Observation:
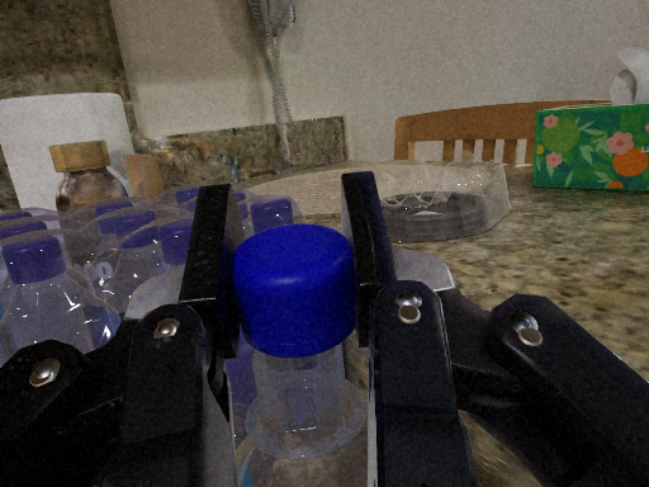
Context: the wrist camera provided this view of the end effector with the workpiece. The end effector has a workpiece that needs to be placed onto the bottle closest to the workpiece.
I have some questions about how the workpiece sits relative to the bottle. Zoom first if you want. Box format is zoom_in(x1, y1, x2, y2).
zoom_in(150, 160, 400, 410)
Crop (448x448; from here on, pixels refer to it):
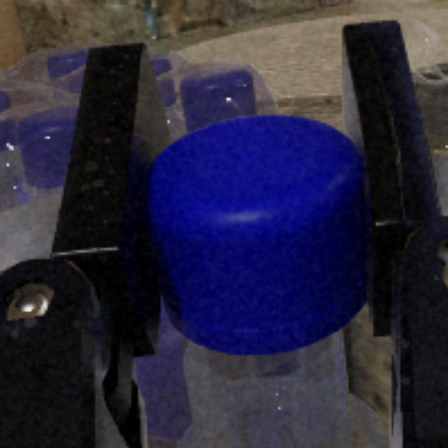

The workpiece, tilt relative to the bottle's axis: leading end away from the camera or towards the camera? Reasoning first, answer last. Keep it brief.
If it were straight, the workpiece would be seen about 63° from end-on
It's seen about 53° from end-on
Its top leans 63 - 53 = 10° towards the camera, so its leading end points away from the camera
Answer: Away

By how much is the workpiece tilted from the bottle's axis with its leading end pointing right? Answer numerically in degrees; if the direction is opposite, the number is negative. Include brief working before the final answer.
Leading end at (269, 283)
20 mm back along its center line: (250, 157)
If it were straight, that would be at (251, 147)
The difference has a component of 3.0 px left
At about 7.7 px/mm, that's 3.0 / 7.7 = 0.4 mm
Its top leans asin(0.4 / 20) = 1° that way, so its leading end points right
Answer: 1
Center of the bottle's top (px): (263, 336)
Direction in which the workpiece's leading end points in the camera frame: [0.09, 0.88, 0.46]
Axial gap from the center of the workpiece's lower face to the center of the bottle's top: 8.2 mm
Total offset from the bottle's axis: 1.7 mm
